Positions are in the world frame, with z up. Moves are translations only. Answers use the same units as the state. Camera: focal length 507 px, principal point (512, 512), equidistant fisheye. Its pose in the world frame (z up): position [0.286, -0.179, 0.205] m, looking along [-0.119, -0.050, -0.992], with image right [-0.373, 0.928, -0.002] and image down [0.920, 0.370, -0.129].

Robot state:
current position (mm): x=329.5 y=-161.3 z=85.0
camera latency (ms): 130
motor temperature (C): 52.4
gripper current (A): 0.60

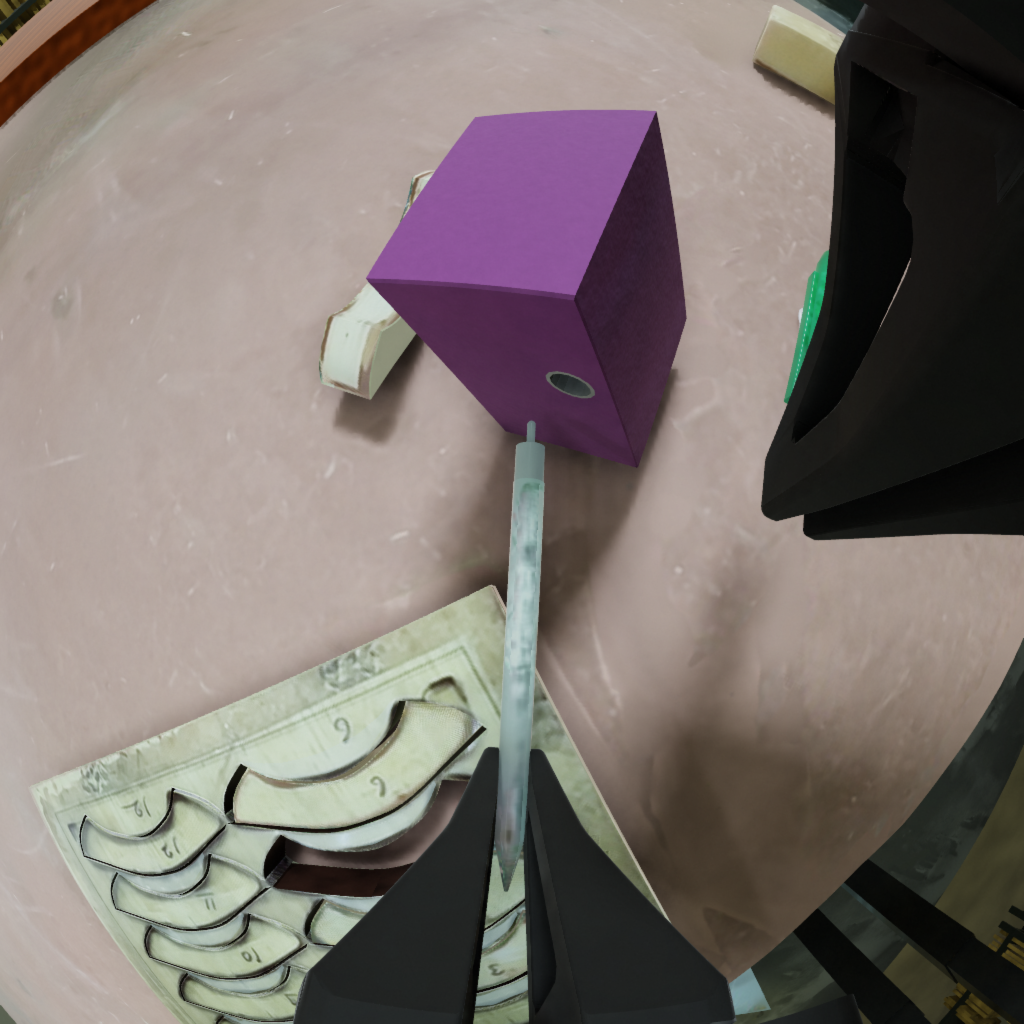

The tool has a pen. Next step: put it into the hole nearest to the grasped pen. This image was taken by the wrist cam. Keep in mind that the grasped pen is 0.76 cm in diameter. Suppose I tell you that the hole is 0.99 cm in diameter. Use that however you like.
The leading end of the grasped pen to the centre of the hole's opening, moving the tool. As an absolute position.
x=323.5 y=-154.9 z=101.8
